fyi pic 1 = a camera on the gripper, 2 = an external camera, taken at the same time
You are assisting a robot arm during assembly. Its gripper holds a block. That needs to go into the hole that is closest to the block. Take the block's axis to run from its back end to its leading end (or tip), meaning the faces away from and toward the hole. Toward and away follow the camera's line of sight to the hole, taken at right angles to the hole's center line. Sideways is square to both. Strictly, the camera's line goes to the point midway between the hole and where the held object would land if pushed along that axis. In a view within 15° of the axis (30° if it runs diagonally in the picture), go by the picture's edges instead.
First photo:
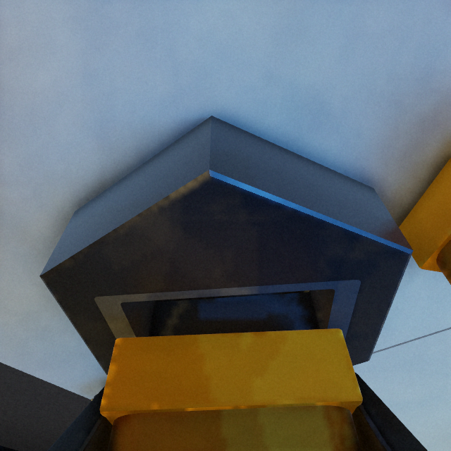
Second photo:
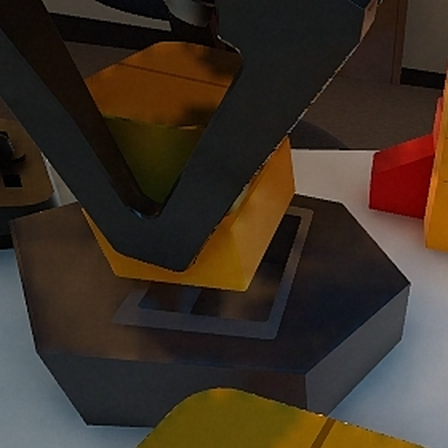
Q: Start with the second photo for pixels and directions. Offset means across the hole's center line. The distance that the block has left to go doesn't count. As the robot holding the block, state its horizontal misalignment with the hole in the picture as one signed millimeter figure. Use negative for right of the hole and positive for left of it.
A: +2 mm
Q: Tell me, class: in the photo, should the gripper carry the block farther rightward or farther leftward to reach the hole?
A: It should carry it farther rightward.
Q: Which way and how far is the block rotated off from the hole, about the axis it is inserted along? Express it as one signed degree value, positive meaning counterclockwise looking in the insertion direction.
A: -3°
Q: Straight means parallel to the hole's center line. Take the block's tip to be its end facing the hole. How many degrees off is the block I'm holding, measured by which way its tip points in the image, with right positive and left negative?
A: 3°
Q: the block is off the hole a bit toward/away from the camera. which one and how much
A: away, 1 mm
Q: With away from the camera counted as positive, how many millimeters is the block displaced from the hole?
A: 1 mm
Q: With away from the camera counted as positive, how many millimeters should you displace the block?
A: -1 mm
